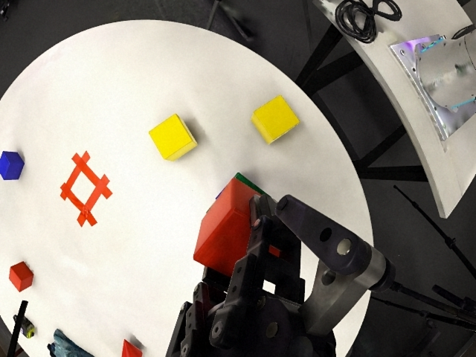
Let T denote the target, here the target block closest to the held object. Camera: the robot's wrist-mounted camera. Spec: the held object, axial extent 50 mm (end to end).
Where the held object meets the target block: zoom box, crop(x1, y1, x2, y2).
crop(180, 120, 330, 270)
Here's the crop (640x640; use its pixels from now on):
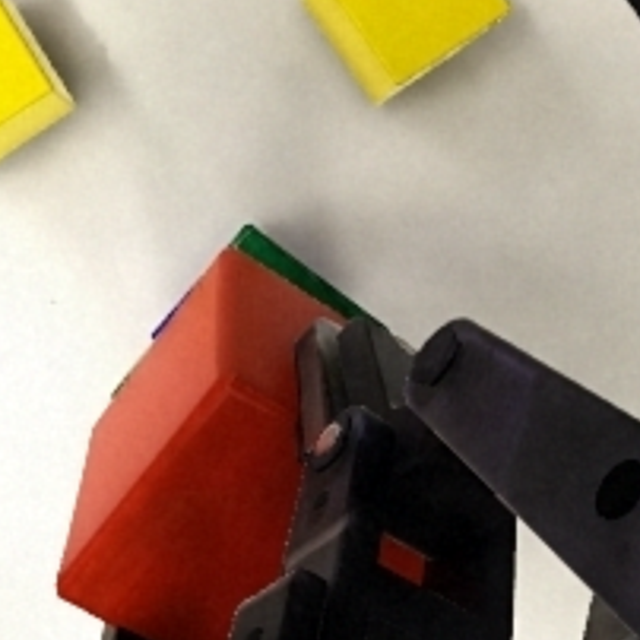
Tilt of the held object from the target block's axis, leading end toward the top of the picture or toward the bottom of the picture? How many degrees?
up, 20°
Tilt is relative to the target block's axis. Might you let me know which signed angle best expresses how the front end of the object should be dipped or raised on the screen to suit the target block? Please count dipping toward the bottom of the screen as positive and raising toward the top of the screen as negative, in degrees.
+20°
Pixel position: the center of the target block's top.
(267, 388)
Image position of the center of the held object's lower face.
(260, 404)
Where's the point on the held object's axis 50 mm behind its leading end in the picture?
(265, 571)
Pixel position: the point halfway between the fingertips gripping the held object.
(260, 457)
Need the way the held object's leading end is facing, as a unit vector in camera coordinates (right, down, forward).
[-0.01, -0.37, 0.93]
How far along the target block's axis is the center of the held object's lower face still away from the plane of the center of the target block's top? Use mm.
Can't tell exactly from nearly end-on: about 2 to 24 mm. A side view would help.
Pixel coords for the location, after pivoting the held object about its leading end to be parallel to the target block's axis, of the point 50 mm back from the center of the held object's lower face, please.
(268, 466)
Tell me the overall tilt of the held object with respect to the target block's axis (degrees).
20°
